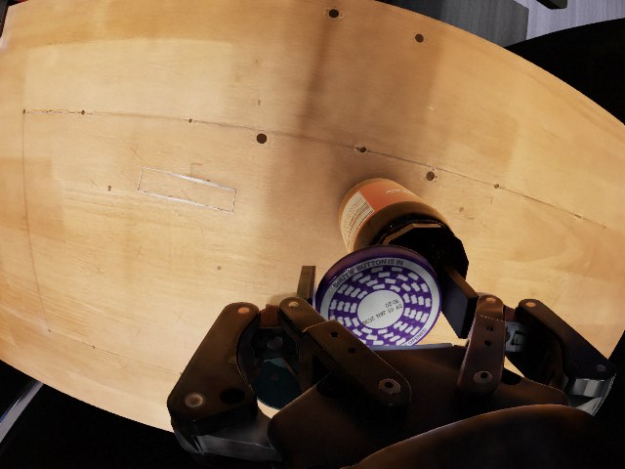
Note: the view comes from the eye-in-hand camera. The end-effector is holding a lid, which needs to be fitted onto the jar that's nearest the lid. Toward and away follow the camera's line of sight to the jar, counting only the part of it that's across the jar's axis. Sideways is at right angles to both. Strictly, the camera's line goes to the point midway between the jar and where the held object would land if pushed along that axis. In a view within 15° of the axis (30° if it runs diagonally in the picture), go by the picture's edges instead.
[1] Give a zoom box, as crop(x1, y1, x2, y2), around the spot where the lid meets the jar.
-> crop(240, 50, 560, 370)
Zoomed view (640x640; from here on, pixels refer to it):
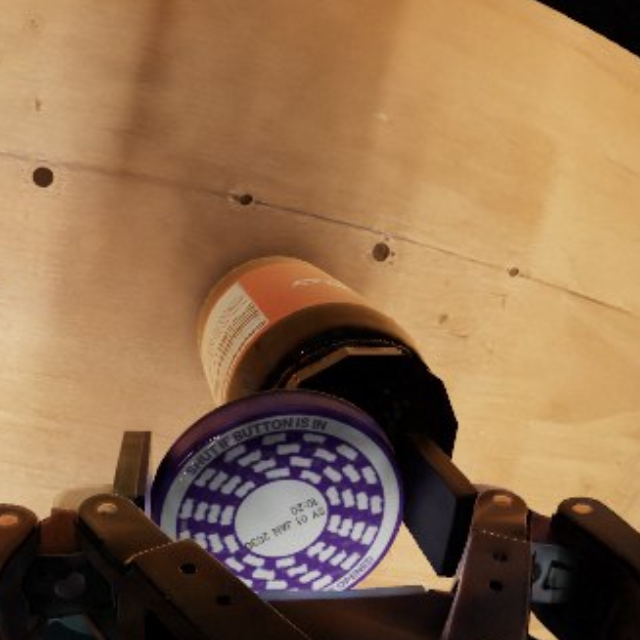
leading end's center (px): (277, 504)
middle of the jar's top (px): (364, 452)
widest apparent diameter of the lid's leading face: 253 px
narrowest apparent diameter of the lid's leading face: 204 px
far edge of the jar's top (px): (399, 525)
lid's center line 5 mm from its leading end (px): (280, 515)
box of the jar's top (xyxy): [262, 353, 456, 540]
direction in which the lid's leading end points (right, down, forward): [0.02, -0.37, 0.93]
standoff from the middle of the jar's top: 13 mm
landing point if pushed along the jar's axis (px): (268, 481)
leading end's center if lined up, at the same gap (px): (379, 473)
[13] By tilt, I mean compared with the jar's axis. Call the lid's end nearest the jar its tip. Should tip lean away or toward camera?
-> away
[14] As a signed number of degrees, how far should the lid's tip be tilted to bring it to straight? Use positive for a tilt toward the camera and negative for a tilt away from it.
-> -2°
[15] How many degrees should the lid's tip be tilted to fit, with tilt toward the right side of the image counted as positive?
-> -3°
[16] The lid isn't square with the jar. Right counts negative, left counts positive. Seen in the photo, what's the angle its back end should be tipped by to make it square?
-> -3°
